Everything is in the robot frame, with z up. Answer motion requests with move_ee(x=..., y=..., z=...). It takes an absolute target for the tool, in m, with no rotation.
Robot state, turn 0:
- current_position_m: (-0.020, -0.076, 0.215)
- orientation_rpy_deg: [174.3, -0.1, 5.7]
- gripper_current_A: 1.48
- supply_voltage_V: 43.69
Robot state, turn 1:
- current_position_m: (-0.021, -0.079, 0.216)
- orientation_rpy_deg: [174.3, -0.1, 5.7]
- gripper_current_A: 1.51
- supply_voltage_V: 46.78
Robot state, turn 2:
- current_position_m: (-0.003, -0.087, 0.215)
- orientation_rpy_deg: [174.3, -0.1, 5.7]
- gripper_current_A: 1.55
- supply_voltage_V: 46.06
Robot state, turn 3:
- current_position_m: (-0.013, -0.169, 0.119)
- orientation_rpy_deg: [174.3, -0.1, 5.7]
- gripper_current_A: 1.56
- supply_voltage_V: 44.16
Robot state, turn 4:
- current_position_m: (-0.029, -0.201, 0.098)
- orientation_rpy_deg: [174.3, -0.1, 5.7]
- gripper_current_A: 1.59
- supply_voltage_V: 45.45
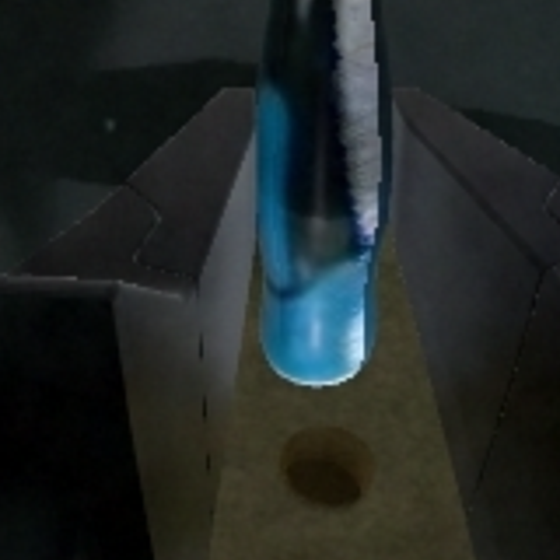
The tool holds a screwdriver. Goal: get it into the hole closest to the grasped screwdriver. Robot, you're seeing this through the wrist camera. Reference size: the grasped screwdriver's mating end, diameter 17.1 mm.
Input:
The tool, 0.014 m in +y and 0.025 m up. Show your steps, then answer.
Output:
Now at (-0.029, -0.201, 0.098)
Move by (0.000, 0.014, 0.025)
x: -0.029 + 0.000 = -0.029
y: -0.201 + 0.014 = -0.187
z: 0.098 + 0.025 = 0.123
Answer: move_ee(x=-0.029, y=-0.187, z=0.123)
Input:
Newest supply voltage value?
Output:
45.45 V
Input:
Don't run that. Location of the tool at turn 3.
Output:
(-0.013, -0.169, 0.119)
